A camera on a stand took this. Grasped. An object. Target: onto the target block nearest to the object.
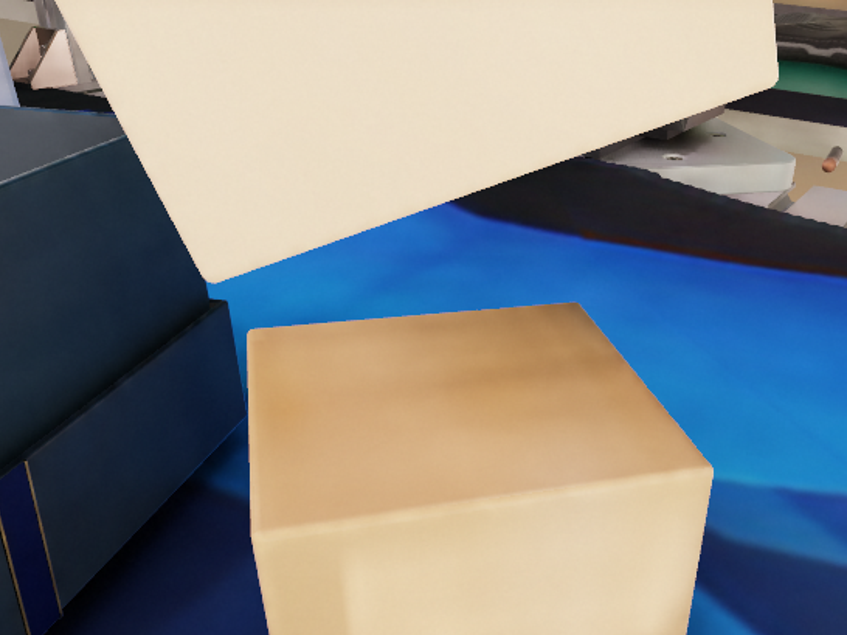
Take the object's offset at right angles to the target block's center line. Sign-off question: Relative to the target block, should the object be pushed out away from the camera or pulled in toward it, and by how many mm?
Out away from the camera, 3.6 mm

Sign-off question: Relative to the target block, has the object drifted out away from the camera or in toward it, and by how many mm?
In toward the camera, 3.6 mm

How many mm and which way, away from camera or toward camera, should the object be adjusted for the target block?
3.6 mm away from the camera.

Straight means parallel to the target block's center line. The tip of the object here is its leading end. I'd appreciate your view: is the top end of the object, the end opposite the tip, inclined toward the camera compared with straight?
Yes

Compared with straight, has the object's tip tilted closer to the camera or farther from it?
Farther from the camera.

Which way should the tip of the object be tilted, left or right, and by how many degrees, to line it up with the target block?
Left, 16 degrees

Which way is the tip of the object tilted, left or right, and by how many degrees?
Right, 16 degrees
